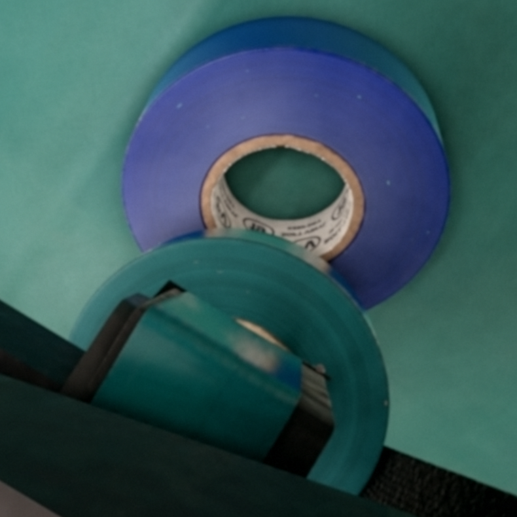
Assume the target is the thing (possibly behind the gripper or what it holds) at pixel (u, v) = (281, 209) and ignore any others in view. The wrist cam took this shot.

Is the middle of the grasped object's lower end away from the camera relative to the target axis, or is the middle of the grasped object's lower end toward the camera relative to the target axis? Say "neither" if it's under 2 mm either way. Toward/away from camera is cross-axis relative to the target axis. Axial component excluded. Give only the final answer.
away
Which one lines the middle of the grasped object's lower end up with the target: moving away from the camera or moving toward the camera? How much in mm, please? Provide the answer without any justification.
toward, 34 mm
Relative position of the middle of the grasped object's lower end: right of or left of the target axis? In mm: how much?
left, 7 mm
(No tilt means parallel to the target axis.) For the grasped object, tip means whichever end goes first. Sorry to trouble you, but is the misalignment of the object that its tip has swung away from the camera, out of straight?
Yes
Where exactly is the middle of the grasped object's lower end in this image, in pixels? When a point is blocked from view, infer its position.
(230, 374)
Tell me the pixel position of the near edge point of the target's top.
(305, 47)
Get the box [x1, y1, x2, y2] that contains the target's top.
[121, 48, 450, 327]
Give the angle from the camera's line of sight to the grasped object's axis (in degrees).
20°
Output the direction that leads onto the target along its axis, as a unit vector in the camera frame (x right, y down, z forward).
[0.11, -0.64, 0.76]
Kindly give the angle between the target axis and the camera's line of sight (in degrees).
33°
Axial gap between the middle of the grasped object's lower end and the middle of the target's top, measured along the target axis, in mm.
22 mm
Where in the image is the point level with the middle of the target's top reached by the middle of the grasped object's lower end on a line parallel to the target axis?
(239, 313)
